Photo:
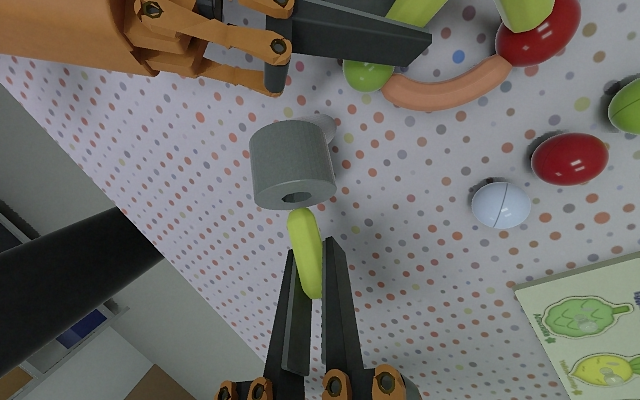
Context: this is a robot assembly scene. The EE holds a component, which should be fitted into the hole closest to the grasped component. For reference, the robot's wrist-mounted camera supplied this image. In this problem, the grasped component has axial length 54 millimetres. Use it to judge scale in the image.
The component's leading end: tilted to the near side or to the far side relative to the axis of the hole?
near side
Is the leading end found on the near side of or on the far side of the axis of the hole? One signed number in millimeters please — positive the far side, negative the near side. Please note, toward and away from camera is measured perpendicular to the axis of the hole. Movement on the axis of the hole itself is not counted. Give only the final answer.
1.8
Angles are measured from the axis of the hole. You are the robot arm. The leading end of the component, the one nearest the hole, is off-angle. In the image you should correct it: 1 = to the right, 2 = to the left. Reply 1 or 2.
1
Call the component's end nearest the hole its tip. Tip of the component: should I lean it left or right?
Right.
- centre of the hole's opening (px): [296, 197]
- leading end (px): [298, 210]
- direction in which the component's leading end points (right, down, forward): [-0.27, -0.93, 0.24]
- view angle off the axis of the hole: 71 degrees
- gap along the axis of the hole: 7.9 mm
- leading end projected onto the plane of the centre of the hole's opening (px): [296, 198]
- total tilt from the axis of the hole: 6 degrees
